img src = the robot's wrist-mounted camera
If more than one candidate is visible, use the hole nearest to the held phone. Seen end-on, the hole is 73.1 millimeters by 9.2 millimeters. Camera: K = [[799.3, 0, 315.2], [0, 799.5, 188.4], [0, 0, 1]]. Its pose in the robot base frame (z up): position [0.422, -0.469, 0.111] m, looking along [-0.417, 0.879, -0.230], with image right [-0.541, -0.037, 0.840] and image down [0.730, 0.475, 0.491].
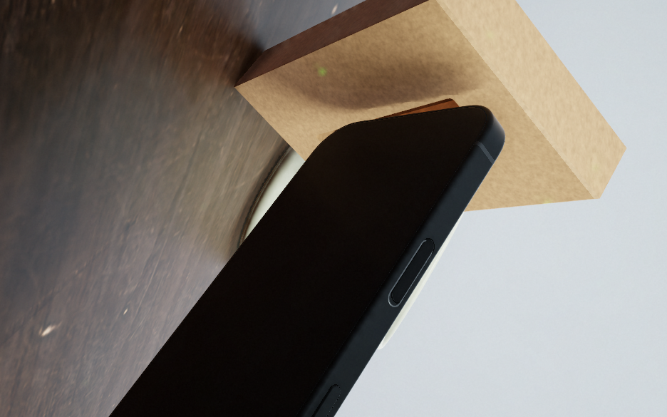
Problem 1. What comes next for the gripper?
Roll the held phone 5 deg anticlockwise, as seen from its rear end. Shift the held phone 0.68 cm to the left and 2.75 cm further from the camera. Then slide it straight in.
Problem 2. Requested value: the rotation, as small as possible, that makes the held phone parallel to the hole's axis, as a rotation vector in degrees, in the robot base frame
[0, 0, 0]
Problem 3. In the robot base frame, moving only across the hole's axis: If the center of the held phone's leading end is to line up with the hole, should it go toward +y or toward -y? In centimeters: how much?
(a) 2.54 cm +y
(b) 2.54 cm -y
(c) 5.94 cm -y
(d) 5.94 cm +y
a
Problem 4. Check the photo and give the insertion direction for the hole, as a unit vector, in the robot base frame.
[-1.00, 0.00, 0.00]
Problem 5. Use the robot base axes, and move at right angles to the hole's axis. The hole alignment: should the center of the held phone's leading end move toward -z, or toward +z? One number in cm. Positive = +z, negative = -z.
-1.24
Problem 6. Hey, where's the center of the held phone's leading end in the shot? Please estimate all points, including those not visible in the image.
x=416, y=121
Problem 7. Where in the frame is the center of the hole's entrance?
x=383, y=128
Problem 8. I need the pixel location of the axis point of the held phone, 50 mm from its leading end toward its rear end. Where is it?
x=322, y=255
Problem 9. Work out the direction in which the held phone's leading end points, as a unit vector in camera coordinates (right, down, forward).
[0.54, -0.73, 0.42]
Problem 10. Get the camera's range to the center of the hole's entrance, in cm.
25.9 cm
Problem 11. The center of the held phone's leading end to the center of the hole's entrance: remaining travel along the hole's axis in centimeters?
0.84 cm
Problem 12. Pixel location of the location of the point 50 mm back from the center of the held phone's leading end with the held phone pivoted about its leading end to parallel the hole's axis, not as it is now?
x=322, y=255
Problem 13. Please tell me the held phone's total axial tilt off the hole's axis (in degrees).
0 deg
